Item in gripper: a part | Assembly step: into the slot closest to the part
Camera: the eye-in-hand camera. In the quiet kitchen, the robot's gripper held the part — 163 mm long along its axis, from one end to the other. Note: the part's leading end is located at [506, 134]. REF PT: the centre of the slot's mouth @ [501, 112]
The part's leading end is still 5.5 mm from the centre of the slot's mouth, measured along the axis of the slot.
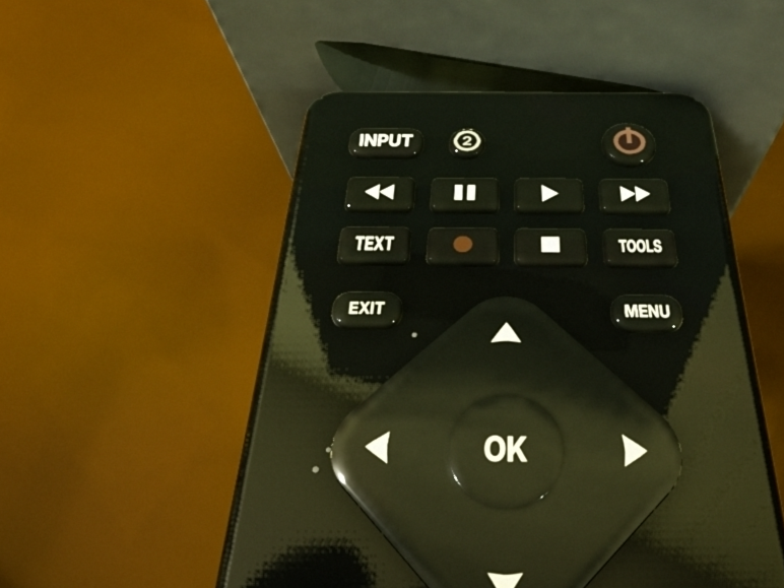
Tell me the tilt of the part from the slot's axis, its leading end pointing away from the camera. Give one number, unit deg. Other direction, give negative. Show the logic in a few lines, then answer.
If it were straight, the part would be seen about 56° from end-on
It's seen about 49° from end-on
Its tail end leans 56 - 49 = 7° closer to the camera, so its leading end points farther from the camera
Final answer: 7
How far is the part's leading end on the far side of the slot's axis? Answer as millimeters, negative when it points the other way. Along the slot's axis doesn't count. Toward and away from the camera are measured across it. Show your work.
Leading end at [506, 134], slot at [501, 112]
Gap along the axis ≈ 5.5 mm
Pushed straight in, it lands at [514, 105]
Its miss has a component of 10.3 px closer to the camera
Scale that way ≈ 3.9 px/mm
Offset = 10.3 / 3.9 = 2.6 mm
Final answer: -2.6
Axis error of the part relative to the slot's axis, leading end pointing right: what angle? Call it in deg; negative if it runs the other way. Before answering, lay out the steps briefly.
Leading end at [506, 134]
50 mm back along its center line: [504, 471]
If it were straight, that would be at [422, 472]
The difference has a component of 76.5 px right
At about 8.57 px/mm, that's 76.5 / 8.57 = 8.9 mm
Its tail end leans asin(8.9 / 50) = 10° that way, so its leading end points left
Final answer: -10
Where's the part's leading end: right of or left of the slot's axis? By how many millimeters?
right, 1.6 mm
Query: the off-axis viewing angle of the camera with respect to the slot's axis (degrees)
54°
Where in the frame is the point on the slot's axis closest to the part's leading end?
[493, 141]
